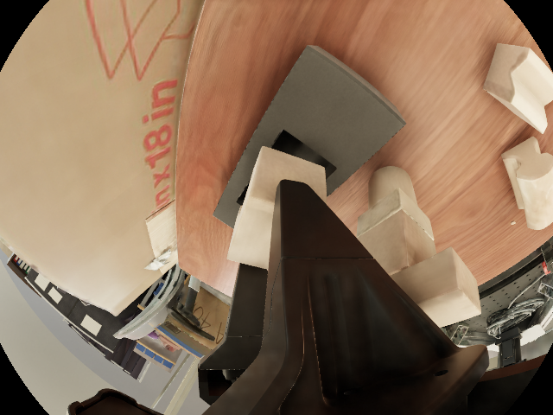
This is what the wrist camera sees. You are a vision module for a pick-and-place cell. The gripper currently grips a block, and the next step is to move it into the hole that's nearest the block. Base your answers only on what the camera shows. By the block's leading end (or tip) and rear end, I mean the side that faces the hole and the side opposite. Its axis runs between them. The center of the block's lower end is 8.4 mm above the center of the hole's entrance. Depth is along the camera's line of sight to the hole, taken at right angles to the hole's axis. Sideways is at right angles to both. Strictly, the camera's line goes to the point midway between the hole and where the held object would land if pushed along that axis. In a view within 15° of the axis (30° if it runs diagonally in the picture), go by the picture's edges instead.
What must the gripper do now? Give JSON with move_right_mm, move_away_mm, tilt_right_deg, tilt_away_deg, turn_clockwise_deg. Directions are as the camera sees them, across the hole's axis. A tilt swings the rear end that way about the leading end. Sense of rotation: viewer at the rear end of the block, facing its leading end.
{"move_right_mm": 0.3, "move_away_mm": -0.1, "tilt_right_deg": -15, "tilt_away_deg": -4, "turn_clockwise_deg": 9}

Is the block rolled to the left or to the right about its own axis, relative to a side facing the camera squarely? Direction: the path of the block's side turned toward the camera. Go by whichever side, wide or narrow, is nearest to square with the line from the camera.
right
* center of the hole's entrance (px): (278, 187)
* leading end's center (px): (273, 196)
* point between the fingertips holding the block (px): (267, 227)
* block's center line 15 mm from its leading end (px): (269, 220)
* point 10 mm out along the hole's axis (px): (272, 198)
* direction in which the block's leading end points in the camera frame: [0.11, -0.79, 0.60]
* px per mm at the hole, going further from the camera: 1.3
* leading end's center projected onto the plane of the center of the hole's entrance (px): (278, 187)
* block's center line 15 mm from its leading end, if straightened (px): (262, 216)
